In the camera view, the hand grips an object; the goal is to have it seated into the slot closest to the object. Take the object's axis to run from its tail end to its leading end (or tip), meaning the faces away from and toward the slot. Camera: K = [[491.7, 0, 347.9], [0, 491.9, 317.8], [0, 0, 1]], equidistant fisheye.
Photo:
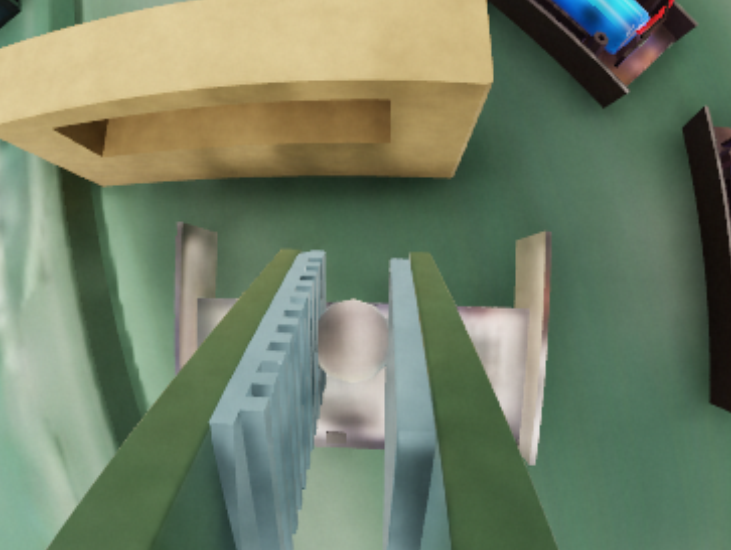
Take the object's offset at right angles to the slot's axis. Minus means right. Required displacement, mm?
30.5 mm
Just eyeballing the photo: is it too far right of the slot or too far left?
It's too far right.
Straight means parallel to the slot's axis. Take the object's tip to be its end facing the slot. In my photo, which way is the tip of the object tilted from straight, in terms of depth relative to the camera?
Toward the camera
